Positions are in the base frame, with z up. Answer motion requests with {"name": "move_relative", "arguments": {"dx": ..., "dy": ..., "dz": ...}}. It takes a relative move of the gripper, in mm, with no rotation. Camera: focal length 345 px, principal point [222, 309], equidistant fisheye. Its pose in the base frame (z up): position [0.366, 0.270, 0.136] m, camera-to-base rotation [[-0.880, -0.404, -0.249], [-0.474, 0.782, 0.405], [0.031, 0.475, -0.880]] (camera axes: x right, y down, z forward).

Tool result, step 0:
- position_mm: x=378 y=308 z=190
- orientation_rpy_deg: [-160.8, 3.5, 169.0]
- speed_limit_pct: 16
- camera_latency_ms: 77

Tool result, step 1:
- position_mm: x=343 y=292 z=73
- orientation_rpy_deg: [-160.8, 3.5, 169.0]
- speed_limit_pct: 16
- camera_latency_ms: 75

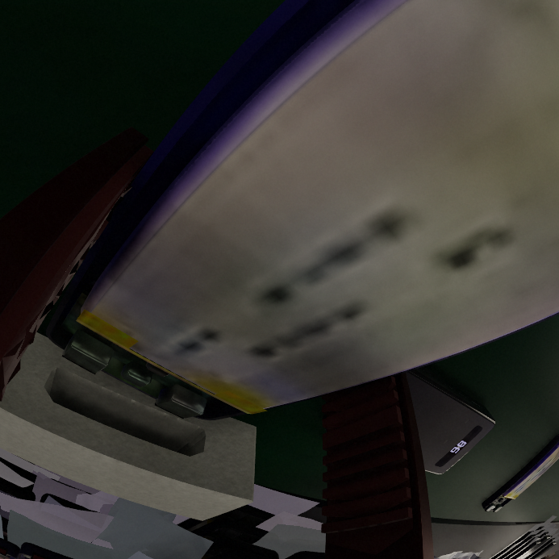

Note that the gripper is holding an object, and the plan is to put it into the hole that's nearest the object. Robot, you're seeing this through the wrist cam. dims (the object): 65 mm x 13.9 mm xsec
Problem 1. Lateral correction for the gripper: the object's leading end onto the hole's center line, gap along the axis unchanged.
{"name": "move_relative", "arguments": {"dx": -6, "dy": 1, "dz": 5}}
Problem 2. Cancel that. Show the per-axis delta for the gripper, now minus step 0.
x=-35 y=-16 z=-117
